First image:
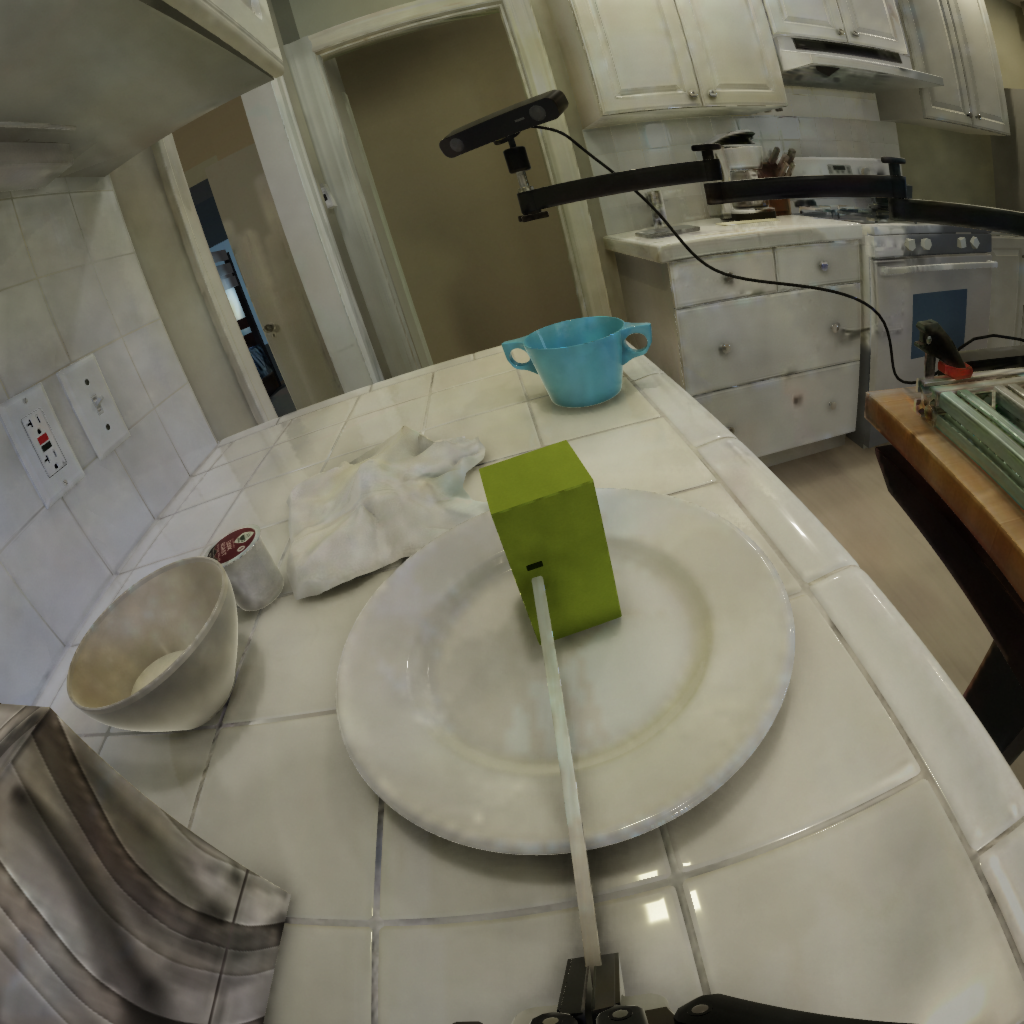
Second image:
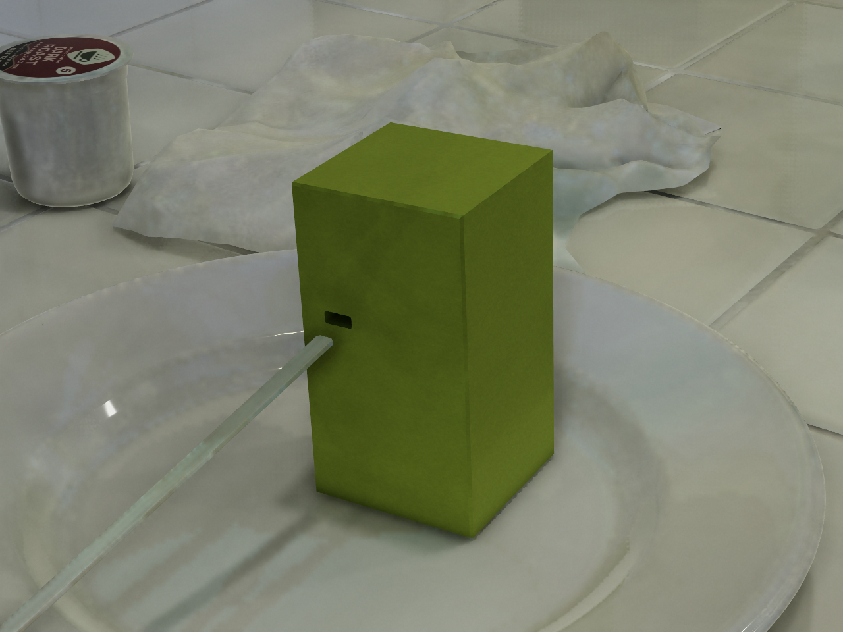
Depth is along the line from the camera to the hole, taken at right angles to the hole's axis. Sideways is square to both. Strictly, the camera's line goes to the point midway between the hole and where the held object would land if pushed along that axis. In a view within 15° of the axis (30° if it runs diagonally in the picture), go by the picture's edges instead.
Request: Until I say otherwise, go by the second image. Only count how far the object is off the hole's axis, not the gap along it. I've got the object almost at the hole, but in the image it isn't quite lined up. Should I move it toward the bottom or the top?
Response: top

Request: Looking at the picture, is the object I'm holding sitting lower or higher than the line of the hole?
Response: lower

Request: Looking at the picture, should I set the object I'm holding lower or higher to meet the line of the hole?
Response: higher

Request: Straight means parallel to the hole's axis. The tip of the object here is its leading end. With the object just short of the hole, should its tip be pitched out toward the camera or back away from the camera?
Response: Back away from the camera

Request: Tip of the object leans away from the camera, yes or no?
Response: No

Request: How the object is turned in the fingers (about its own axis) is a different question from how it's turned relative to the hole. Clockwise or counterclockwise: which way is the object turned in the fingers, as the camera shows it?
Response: counterclockwise

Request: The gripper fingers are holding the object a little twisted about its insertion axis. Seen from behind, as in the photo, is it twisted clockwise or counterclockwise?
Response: Counterclockwise

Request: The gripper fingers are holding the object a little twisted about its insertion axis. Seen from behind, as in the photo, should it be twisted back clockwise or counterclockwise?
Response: Clockwise

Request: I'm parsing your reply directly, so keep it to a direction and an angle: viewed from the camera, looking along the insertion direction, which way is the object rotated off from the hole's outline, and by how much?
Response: counterclockwise 6.3°

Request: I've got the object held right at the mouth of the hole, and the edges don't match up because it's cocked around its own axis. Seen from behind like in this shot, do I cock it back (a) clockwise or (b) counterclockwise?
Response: a

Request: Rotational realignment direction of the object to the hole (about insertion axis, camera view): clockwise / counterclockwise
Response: clockwise

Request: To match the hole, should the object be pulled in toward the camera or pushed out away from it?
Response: Pulled in

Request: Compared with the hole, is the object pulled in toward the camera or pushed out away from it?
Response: Pushed out

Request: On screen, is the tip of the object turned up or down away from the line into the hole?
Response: up

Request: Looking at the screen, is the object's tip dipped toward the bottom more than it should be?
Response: No
